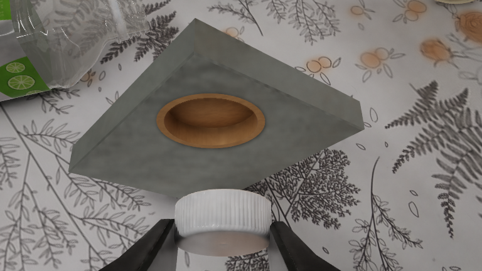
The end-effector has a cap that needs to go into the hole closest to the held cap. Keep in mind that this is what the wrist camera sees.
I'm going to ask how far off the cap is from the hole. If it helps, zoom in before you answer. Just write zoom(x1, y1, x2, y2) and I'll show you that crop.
zoom(130, 50, 340, 260)
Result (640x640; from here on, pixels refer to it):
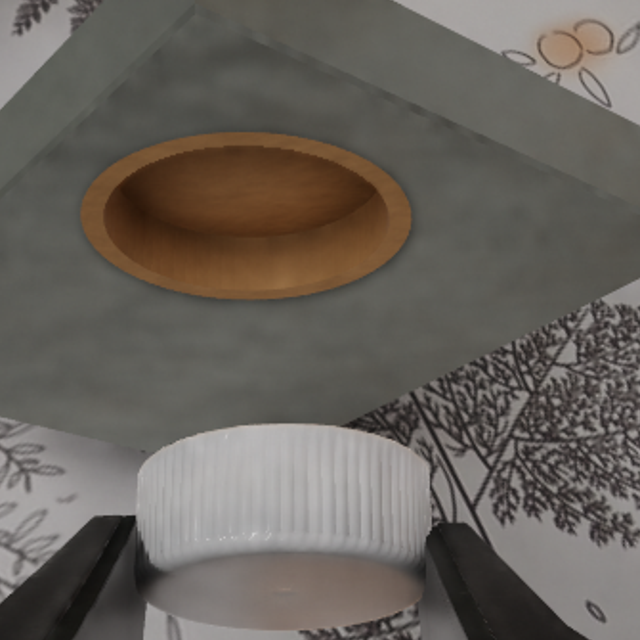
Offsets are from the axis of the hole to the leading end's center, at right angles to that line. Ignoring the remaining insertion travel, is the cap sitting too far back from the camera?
Yes.
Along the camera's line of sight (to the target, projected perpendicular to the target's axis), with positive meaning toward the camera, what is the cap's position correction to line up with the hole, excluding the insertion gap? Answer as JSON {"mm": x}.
{"mm": 8.3}
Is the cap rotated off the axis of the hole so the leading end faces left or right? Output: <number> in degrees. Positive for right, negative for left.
0.0
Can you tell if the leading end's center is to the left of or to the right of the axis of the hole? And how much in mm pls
Right, 4.4 mm
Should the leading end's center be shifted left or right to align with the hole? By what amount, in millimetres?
Left, 4.4 mm
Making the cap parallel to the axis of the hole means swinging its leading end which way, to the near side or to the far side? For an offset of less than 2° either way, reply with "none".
none
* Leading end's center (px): (284, 480)
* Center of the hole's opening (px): (247, 224)
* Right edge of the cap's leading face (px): (428, 479)
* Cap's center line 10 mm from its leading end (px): (284, 567)
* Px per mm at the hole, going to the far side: 4.3
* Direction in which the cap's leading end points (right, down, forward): [-0.02, -0.87, 0.50]
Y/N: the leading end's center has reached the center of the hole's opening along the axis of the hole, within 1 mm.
No
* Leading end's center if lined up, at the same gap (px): (244, 454)
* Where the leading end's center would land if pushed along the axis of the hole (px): (283, 259)
